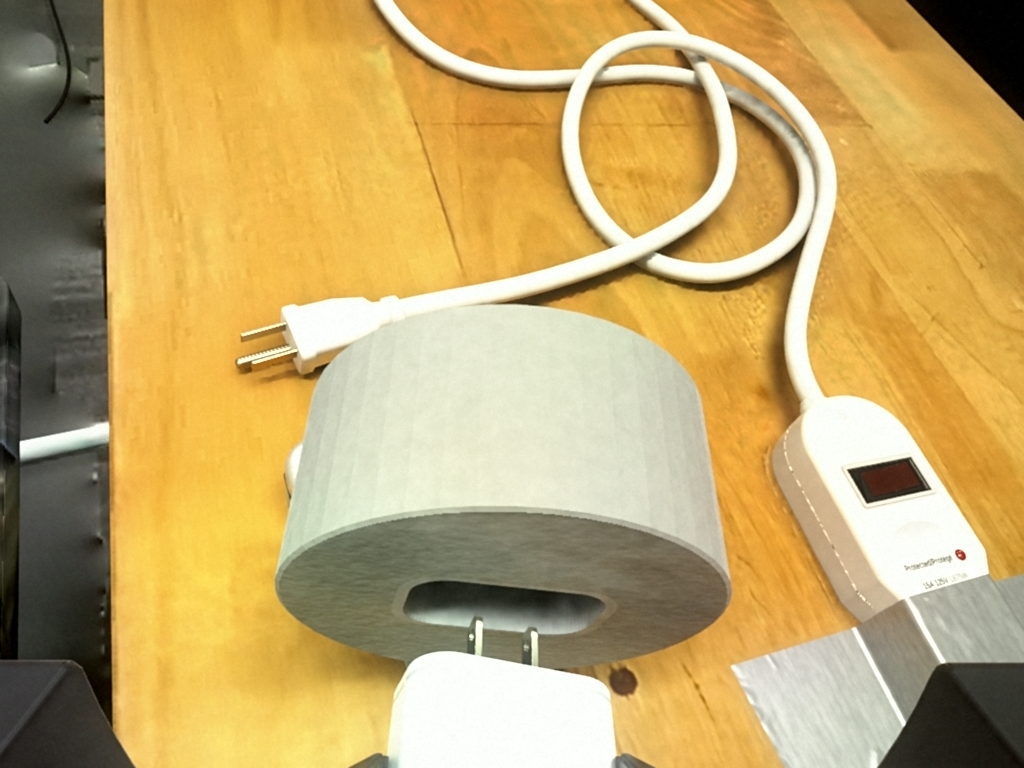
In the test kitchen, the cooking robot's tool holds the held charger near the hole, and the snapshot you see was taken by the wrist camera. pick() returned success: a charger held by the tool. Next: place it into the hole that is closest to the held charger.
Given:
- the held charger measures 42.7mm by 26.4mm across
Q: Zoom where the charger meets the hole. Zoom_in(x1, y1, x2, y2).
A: zoom_in(230, 358, 640, 768)
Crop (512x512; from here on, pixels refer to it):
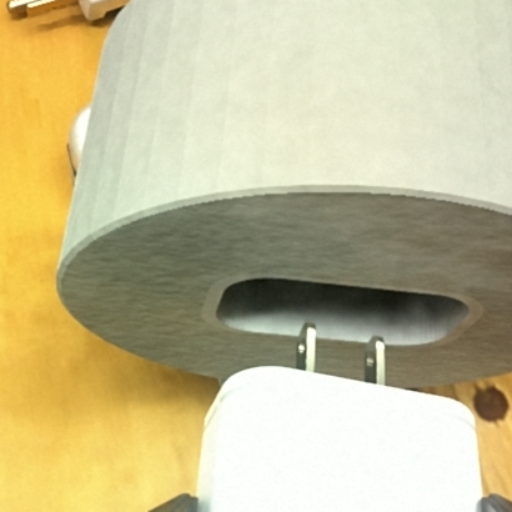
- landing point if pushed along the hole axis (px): x=341, y=308
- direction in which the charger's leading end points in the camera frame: [0.00, -0.66, 0.75]
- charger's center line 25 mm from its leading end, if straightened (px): x=337, y=486
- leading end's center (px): x=340, y=333
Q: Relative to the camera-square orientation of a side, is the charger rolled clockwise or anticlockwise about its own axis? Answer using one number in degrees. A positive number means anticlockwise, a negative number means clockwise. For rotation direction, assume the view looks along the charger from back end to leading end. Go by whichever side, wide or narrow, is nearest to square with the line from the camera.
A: -19
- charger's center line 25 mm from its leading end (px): x=339, y=475
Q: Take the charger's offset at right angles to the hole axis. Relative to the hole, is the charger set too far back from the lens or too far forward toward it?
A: Too far forward toward the lens, 3 mm.
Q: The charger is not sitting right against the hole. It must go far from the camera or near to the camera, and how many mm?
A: Far from the camera, by 3 mm.
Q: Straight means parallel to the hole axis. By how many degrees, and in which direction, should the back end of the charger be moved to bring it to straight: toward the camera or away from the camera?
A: 13°, away from the camera
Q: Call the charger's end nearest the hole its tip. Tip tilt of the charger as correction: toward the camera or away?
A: As correction, the tip should be tilted 13° toward the camera.
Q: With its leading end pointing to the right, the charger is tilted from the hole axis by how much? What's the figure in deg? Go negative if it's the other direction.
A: -1
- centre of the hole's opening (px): x=341, y=314
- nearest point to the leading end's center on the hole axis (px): x=340, y=338
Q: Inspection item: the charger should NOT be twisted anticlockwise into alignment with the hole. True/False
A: False
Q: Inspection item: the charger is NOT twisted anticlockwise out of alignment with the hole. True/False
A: True
